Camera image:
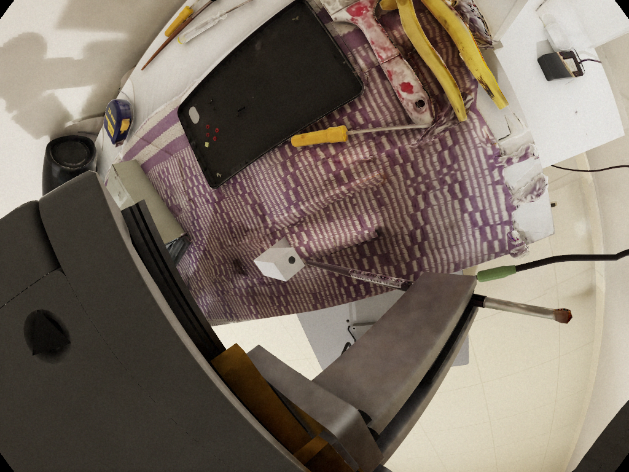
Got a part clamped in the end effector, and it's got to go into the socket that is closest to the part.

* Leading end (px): (307, 262)
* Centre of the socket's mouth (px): (291, 260)
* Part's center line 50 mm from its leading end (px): (349, 272)
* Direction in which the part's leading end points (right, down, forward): [-0.53, -0.04, 0.85]
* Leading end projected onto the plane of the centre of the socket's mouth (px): (301, 261)

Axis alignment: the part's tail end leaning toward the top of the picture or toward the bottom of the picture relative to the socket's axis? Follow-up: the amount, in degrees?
Down, 5°

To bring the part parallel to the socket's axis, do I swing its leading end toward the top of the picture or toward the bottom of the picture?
Down

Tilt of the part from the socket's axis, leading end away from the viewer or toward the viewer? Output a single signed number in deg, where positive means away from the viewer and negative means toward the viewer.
-4

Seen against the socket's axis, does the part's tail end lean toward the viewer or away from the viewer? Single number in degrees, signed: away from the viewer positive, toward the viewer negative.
4

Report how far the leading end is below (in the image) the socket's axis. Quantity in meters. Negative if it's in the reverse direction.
0.0007

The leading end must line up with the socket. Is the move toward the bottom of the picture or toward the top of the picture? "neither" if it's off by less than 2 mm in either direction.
neither

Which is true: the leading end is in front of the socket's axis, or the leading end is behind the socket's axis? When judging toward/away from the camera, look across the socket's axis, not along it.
Behind

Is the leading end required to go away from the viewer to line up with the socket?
No
